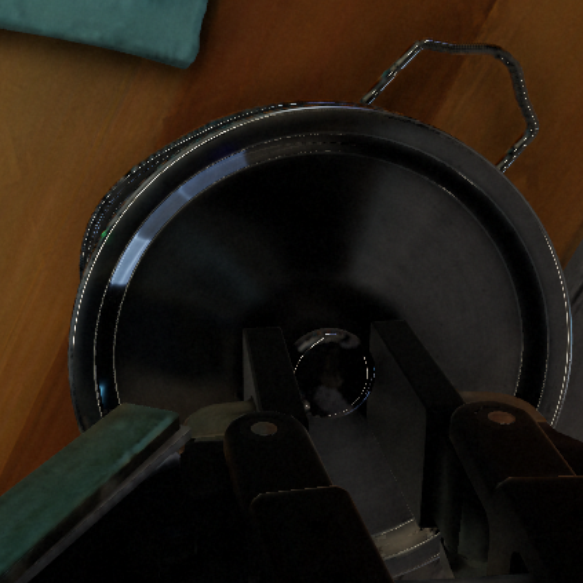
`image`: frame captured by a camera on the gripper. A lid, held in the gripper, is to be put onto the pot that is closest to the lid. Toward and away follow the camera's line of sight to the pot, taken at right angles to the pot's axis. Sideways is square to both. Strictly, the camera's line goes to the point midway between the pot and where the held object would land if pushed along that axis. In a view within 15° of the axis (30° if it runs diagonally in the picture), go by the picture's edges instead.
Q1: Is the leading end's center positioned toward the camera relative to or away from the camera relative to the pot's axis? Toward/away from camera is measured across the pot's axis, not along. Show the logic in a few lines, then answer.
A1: Leading end at [318, 356], pot at [300, 312]
Gap along the axis ≈ 26.9 mm
Pushed straight on, it lands at [295, 312]
Its miss has a component of 2.5 px toward the camera
Scale that way ≈ 4.11 px/mm
Offset = 2.5 / 4.11 = 0.6 mm
=> Toward
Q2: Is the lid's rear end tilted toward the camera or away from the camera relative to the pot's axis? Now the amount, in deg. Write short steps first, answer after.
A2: If it were straight, the lid would be seen about 24° from end-on
It's seen about 20° from end-on
Its rear end leans 24 - 20 = 4° toward the camera, so its leading end points away from the camera
=> Toward, 4°
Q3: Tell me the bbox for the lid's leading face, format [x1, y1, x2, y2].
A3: [104, 141, 529, 552]
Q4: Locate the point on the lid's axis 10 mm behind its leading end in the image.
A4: [328, 372]
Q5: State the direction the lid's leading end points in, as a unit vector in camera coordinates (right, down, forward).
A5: [-0.02, -0.19, 0.98]
